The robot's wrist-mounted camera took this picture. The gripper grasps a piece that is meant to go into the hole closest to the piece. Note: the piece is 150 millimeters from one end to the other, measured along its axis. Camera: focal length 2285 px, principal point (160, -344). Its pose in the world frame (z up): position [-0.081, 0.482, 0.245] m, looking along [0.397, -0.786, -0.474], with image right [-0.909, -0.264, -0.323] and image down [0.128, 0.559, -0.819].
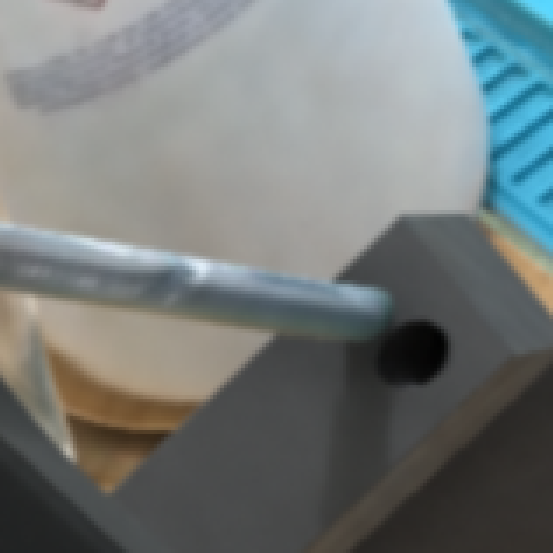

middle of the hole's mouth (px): (412, 354)
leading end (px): (374, 316)
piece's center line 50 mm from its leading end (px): (176, 281)
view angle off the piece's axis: 18.9°
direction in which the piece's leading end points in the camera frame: [0.40, 0.31, 0.86]
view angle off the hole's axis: 18.9°
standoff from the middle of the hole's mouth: 0.4 mm
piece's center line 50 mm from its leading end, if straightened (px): (168, 345)
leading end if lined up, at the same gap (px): (411, 354)
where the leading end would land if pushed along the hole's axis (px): (375, 316)
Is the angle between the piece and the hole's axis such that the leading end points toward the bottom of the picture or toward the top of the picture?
down
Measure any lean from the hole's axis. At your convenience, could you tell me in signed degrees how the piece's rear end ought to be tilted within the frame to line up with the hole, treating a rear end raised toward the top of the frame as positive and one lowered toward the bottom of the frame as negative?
-5.5°
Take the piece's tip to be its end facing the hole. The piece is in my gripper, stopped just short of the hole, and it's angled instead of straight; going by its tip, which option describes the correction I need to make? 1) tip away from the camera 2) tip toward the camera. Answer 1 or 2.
2
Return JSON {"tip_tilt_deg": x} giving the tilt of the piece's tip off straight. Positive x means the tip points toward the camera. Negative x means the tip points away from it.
{"tip_tilt_deg": -1.7}
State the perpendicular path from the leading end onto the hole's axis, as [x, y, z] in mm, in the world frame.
[-3.7, 2.7, -2.6]
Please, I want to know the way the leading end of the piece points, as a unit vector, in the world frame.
[0.02, -0.61, -0.79]
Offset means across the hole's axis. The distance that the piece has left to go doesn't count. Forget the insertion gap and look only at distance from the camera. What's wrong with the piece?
Too far from the camera.
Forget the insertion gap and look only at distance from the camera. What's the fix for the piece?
Move it toward the camera.
